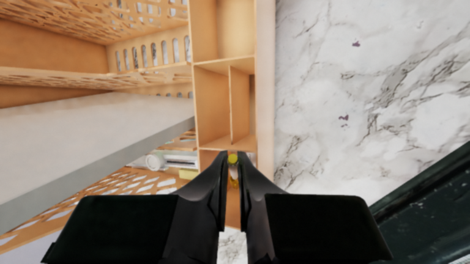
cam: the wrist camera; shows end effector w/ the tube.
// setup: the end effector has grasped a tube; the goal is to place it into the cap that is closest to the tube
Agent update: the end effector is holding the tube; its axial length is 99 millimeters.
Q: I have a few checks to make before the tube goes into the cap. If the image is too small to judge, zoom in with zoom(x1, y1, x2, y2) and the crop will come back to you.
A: zoom(170, 120, 270, 220)
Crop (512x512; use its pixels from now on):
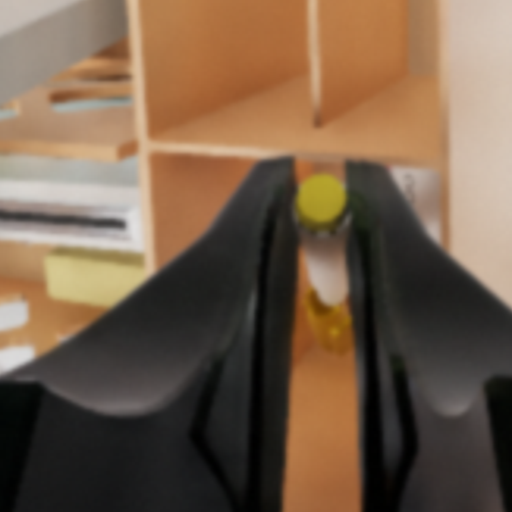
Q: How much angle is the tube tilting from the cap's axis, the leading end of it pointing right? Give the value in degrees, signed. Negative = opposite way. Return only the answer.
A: -1
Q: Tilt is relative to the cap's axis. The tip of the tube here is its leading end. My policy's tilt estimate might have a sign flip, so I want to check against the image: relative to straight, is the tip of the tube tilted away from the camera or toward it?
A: The tip is tilted away from the camera.
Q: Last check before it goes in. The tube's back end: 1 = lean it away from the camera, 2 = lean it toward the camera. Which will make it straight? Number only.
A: 1
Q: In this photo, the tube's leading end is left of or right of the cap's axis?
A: right
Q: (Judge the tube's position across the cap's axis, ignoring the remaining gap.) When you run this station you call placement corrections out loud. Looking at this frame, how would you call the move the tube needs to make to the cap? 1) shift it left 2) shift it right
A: 1
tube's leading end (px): (332, 290)
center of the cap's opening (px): (323, 299)
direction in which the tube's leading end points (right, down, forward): [0.02, 0.38, 0.92]
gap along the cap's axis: 4.9 mm
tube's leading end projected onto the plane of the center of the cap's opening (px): (334, 297)
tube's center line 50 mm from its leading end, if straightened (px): (310, 202)
